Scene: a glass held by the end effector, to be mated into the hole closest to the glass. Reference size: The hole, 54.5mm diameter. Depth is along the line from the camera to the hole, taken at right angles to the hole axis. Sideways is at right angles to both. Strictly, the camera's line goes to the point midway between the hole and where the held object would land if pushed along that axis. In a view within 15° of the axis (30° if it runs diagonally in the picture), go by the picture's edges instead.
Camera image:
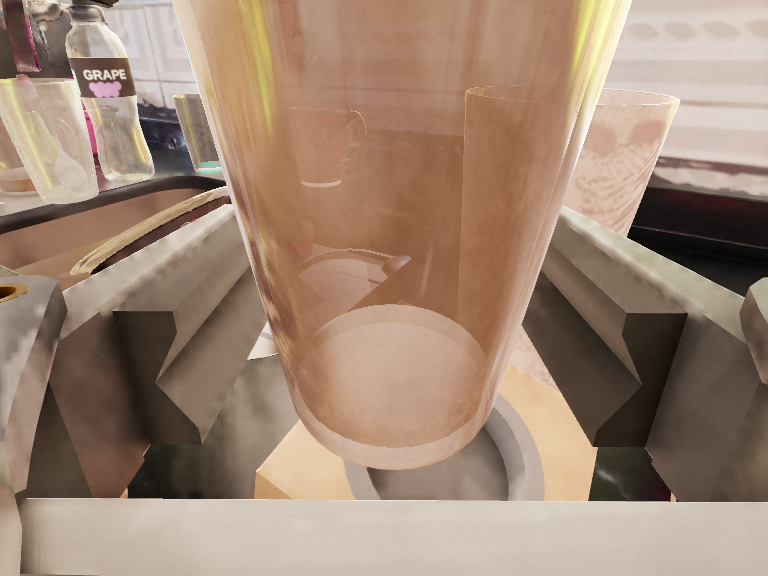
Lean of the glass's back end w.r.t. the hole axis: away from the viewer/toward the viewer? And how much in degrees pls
Away, 1°

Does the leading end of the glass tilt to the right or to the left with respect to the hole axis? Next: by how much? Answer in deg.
Right, 16°

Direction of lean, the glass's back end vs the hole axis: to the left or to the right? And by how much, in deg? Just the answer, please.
Left, 16°

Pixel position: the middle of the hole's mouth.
(445, 449)

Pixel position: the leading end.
(392, 382)

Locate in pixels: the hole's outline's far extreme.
(476, 392)

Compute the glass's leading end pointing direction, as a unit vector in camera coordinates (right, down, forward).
[0.00, 0.81, 0.59]

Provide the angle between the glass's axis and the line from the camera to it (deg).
41°

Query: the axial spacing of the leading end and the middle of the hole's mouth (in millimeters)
33.7 mm

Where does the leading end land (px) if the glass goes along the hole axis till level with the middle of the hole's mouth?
(366, 439)

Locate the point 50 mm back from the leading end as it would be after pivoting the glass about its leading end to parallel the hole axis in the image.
(459, 234)

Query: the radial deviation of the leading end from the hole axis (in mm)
26.3 mm
